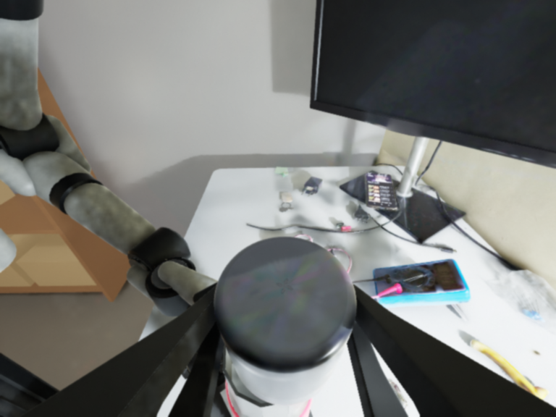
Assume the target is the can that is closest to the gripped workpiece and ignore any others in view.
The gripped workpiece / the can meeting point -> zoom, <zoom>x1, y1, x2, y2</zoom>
<zoom>230, 187, 460, 417</zoom>
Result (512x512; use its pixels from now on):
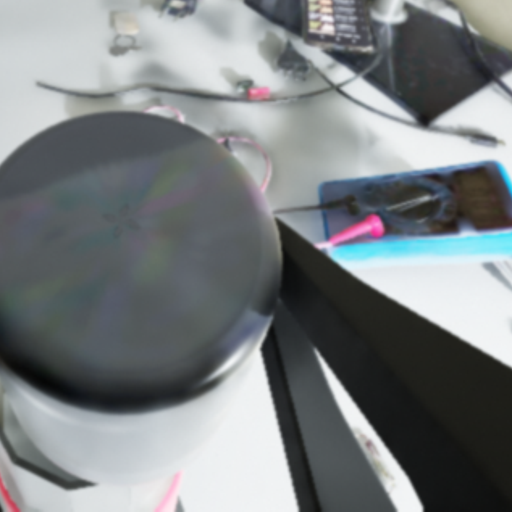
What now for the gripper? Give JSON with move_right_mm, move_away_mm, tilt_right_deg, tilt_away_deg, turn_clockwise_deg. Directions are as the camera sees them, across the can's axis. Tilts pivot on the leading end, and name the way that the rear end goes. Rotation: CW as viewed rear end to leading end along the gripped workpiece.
{"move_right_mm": -8.3, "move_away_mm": -2.4, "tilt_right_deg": 0, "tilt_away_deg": 6, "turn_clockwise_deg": 0}
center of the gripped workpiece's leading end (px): (120, 336)
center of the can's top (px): (85, 359)
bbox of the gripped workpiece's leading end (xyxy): [2, 228, 239, 486]
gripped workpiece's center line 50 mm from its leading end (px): (121, 222)
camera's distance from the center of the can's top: 14.2 cm
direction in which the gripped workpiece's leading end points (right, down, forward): [0.02, 0.74, 0.67]
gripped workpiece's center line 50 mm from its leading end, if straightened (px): (122, 196)
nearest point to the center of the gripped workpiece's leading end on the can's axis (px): (84, 348)
